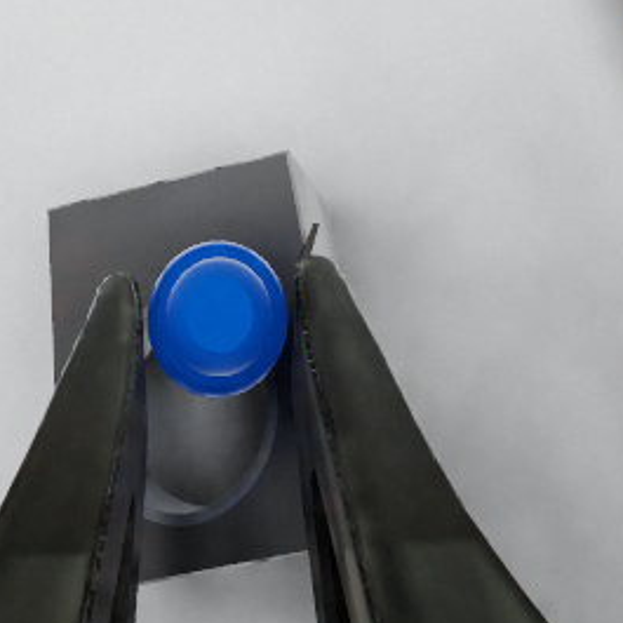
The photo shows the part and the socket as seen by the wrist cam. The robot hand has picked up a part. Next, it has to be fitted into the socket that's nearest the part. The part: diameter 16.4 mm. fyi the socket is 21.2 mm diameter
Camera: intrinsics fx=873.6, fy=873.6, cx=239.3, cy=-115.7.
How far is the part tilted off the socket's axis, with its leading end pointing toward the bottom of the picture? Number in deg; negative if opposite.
-1
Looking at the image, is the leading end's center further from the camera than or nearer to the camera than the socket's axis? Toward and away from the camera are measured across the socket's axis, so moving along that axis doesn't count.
Nearer
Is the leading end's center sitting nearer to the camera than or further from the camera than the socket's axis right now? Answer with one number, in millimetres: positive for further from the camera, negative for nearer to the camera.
-3.3
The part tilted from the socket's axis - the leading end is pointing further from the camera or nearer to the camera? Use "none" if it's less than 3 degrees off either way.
Further
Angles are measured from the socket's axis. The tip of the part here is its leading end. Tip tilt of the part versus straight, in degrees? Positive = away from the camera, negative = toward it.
+17°
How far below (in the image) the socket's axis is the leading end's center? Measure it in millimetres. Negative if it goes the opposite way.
-9.7
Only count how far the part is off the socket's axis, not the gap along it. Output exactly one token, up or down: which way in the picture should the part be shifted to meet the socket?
down
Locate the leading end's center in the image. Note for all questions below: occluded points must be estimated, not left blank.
(216, 317)
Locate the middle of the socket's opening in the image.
(181, 403)
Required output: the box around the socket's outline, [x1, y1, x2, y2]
[97, 305, 268, 513]
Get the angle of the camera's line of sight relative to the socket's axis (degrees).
17
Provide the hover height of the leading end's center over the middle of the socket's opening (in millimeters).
4.0
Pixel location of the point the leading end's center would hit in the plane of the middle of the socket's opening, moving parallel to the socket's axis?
(225, 321)
